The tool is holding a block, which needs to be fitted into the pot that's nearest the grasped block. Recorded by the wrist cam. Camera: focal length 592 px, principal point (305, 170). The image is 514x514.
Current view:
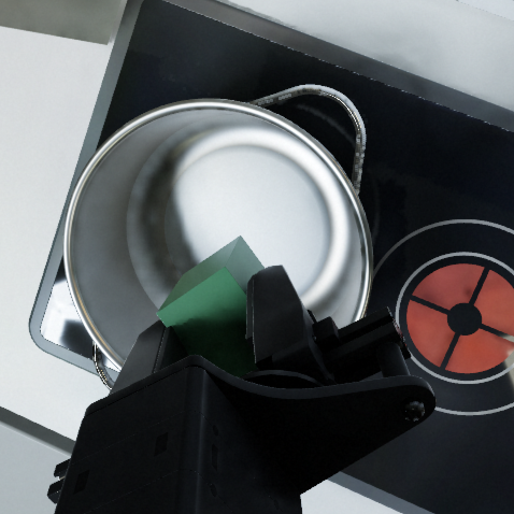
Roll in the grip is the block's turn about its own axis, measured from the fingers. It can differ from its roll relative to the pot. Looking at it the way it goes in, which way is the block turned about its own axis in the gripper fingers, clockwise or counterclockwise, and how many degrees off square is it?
8° counterclockwise
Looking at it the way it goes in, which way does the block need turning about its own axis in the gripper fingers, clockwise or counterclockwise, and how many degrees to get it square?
8° clockwise
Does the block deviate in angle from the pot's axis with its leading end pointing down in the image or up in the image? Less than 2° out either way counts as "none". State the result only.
none
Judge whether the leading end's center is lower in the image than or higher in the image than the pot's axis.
lower
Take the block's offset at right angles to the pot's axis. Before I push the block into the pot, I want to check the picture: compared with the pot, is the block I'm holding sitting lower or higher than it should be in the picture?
lower
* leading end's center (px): (243, 297)
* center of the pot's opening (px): (211, 260)
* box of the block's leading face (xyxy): [182, 234, 303, 357]
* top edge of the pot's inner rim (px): (208, 106)
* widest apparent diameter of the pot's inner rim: 305 px
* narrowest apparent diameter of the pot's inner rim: 285 px
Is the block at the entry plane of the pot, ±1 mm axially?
no
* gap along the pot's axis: 7.8 mm
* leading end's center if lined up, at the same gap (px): (204, 266)
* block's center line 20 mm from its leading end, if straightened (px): (227, 317)
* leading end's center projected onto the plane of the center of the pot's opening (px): (248, 290)
